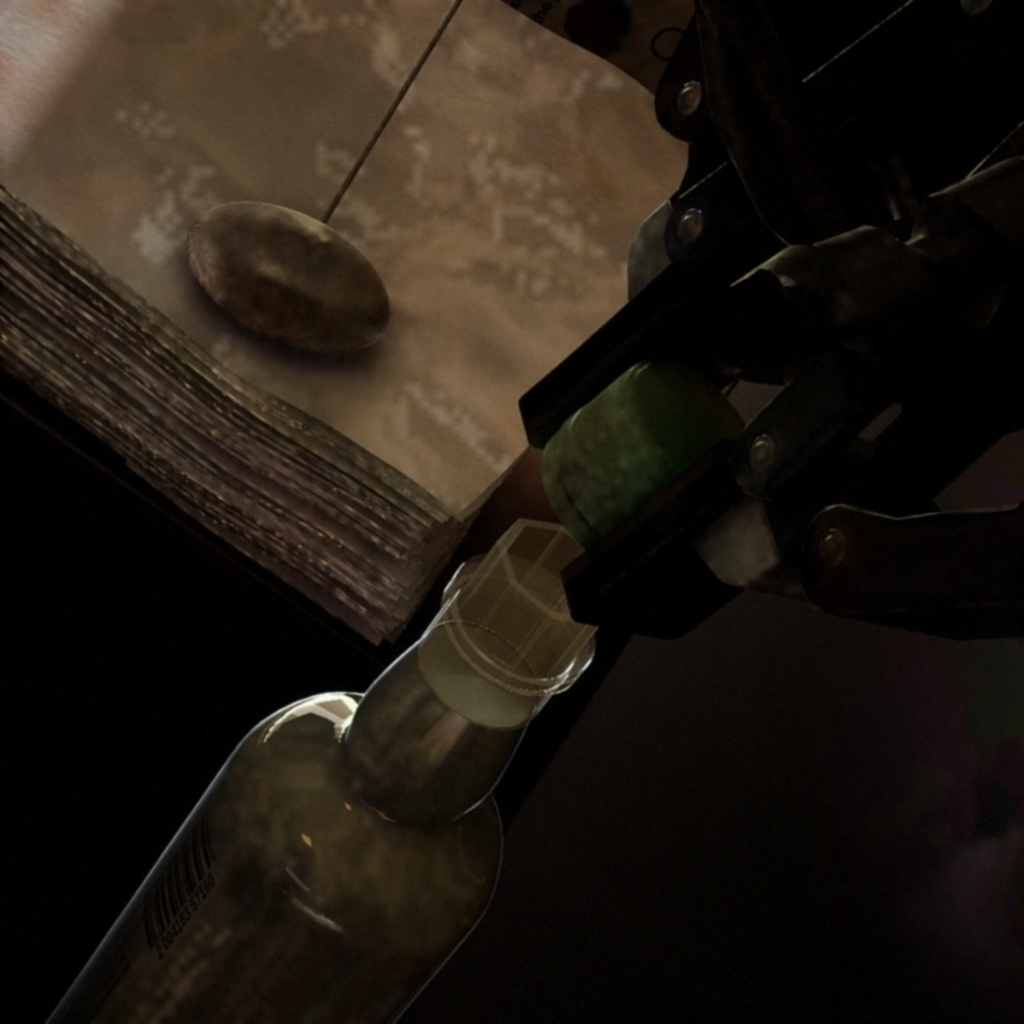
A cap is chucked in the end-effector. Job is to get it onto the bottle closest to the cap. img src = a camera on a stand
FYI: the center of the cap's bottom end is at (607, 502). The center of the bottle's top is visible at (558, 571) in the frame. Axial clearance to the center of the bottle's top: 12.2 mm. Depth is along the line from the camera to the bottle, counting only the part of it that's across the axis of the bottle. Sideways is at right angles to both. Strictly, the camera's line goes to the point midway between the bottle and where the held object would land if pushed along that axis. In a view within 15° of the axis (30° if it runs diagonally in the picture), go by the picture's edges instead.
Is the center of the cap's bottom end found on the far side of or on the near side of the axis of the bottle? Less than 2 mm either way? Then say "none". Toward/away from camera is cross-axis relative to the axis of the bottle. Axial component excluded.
far side

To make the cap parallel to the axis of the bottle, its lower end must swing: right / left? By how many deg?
10.5 deg right

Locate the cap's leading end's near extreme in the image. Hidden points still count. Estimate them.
(576, 543)

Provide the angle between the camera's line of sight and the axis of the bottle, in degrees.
52.3

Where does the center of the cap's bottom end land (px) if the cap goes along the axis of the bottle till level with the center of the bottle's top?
(567, 555)

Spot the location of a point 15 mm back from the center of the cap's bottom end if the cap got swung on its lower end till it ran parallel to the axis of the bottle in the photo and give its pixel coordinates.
(658, 434)
